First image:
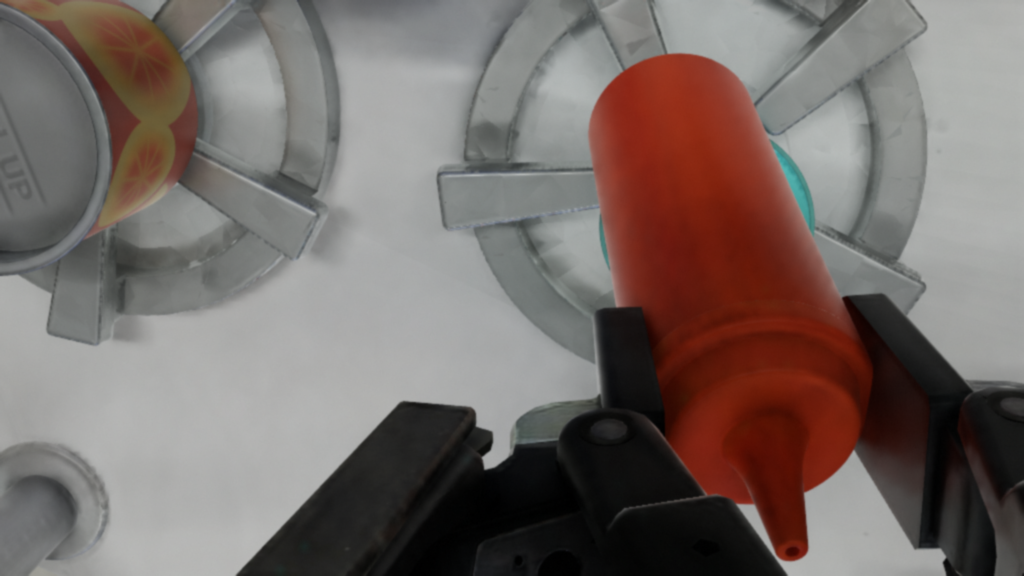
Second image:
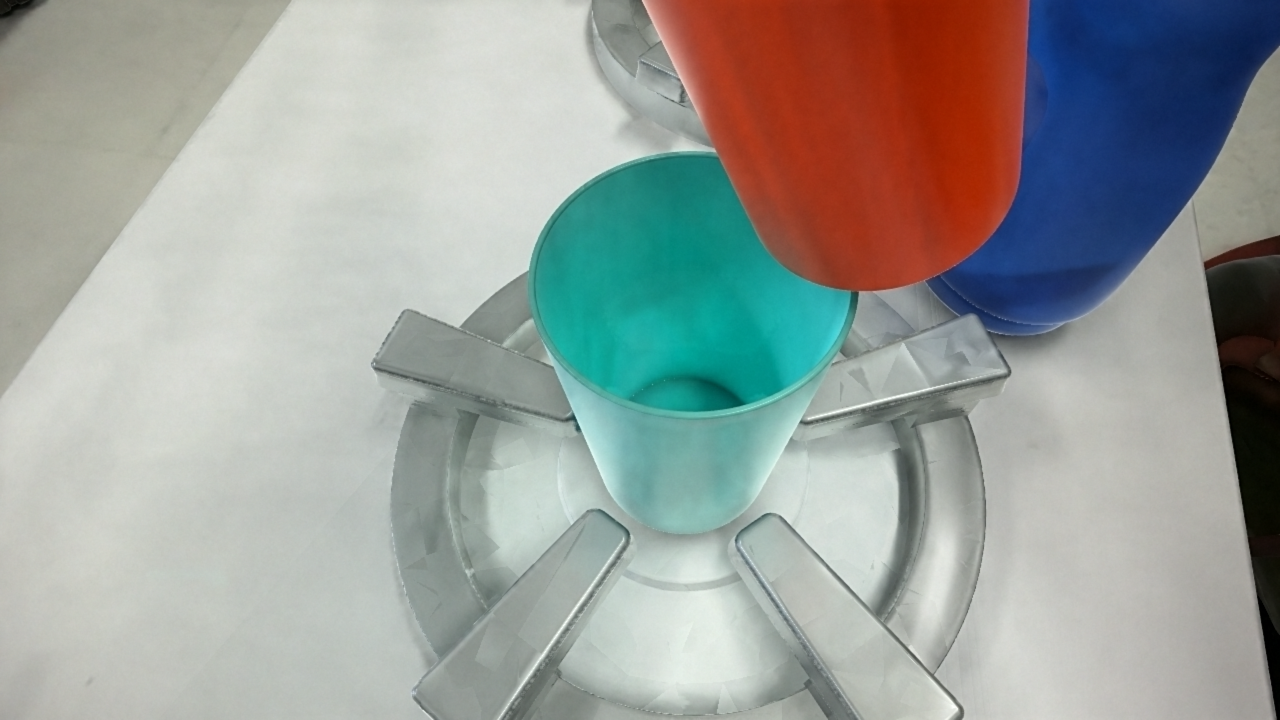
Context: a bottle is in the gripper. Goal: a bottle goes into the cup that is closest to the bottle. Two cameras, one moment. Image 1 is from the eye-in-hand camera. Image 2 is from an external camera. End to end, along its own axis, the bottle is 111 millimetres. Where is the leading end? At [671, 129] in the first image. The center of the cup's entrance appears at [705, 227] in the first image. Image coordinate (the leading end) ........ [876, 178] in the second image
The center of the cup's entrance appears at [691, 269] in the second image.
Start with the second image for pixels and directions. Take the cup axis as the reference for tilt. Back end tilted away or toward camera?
toward

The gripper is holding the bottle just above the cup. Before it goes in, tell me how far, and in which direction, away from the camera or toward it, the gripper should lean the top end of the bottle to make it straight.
10 degrees, away from the camera
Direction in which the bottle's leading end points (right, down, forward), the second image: [0.38, 0.39, 0.84]
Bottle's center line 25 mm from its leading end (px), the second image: [848, 38]
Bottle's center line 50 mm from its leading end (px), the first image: [714, 269]
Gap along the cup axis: 11.8 mm

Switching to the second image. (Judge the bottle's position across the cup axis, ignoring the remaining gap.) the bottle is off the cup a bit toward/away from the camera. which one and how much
away, 11.5 mm

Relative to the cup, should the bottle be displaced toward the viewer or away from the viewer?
Toward the viewer
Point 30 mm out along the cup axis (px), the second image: [698, 105]
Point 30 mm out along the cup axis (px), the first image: [716, 263]
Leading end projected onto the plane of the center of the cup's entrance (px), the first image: [669, 121]

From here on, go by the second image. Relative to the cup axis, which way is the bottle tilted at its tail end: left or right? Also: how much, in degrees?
Left, 19°

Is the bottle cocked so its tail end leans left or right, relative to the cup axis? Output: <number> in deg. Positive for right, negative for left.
-19
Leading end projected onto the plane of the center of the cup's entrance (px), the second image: [857, 234]

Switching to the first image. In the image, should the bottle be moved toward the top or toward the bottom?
Bottom

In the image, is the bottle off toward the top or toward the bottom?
Top

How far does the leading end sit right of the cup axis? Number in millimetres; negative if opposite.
-9.1

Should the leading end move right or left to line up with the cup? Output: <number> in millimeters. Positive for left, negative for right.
-9.1
